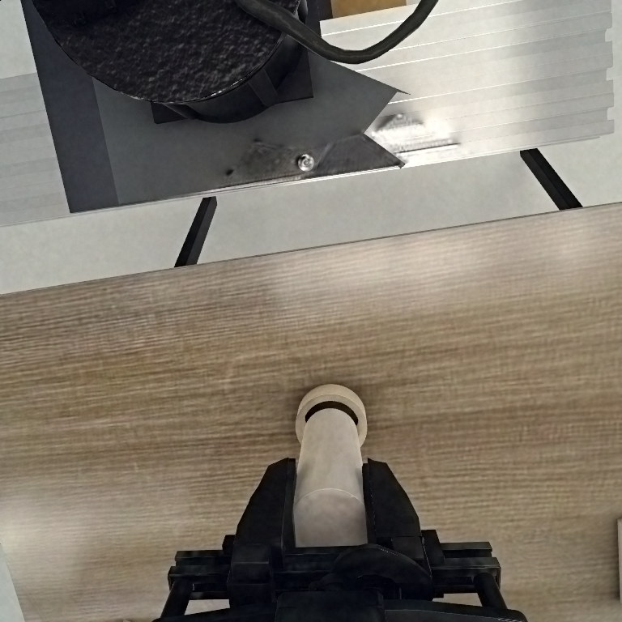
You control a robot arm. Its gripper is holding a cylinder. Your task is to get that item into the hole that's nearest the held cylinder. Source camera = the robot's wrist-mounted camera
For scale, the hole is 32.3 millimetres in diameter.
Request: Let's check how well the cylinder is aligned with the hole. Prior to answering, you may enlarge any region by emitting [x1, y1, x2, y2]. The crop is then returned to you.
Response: [190, 320, 490, 620]
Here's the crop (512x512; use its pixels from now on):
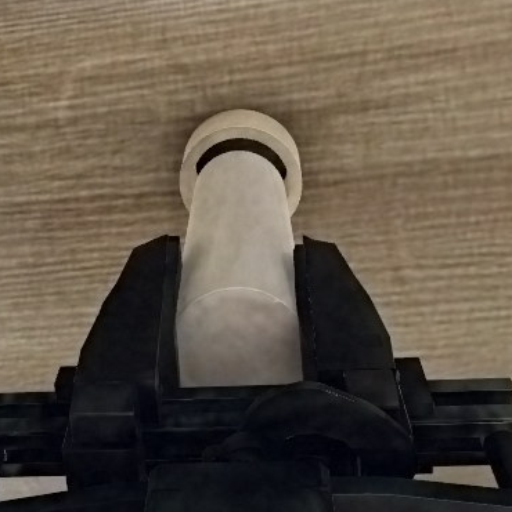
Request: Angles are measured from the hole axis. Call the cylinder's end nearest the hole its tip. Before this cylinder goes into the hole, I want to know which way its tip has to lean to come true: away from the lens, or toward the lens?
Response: Toward the lens
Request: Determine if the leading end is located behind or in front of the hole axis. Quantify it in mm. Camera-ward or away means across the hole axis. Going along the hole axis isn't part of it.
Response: in front, 0.2 mm
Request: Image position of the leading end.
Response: (239, 194)
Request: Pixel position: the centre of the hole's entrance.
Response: (240, 184)
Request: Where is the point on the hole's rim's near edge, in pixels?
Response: (242, 138)
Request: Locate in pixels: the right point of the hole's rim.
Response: (289, 187)
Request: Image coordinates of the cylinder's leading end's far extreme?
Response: (237, 238)
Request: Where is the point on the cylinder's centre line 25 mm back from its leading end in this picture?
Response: (239, 225)
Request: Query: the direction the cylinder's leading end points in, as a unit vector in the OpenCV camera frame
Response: [0.05, -0.08, 1.00]
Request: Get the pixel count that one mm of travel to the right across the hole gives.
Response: 3.0
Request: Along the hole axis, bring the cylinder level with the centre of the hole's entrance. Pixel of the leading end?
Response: (240, 183)
